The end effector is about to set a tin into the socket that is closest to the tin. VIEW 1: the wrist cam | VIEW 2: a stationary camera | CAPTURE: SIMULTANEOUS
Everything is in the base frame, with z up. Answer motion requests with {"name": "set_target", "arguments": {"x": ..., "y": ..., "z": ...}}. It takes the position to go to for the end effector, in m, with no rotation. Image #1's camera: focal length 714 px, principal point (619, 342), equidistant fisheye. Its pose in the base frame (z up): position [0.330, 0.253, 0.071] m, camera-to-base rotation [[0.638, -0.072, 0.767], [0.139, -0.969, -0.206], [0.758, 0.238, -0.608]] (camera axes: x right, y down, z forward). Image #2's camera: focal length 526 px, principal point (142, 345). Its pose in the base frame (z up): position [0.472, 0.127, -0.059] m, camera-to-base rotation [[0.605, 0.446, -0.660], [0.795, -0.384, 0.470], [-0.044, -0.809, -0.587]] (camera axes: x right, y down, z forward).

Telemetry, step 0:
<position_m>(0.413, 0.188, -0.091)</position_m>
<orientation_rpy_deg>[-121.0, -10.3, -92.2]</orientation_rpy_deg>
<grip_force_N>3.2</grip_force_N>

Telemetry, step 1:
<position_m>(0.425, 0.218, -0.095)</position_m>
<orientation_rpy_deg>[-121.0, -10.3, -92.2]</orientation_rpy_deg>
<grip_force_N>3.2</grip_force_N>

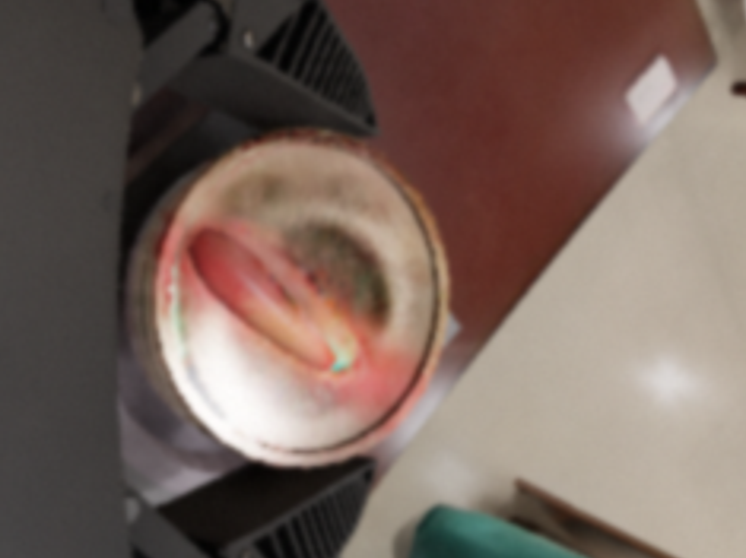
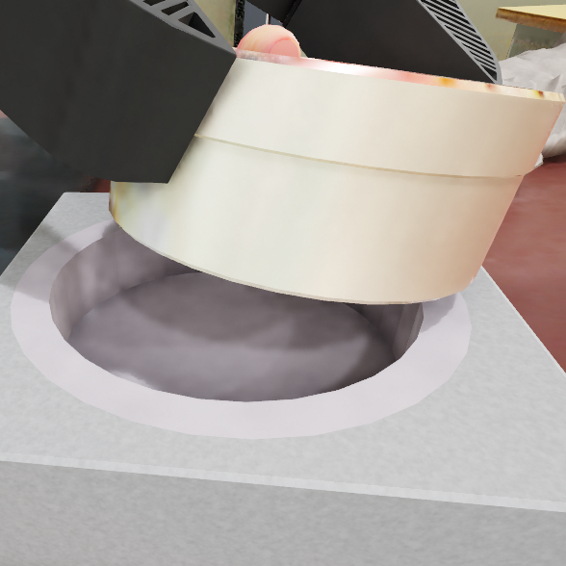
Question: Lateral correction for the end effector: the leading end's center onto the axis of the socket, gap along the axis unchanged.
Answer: {"name": "set_target", "arguments": {"x": 0.424, "y": 0.203, "z": -0.095}}
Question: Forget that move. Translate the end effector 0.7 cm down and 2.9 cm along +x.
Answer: {"name": "set_target", "arguments": {"x": 0.454, "y": 0.218, "z": -0.102}}
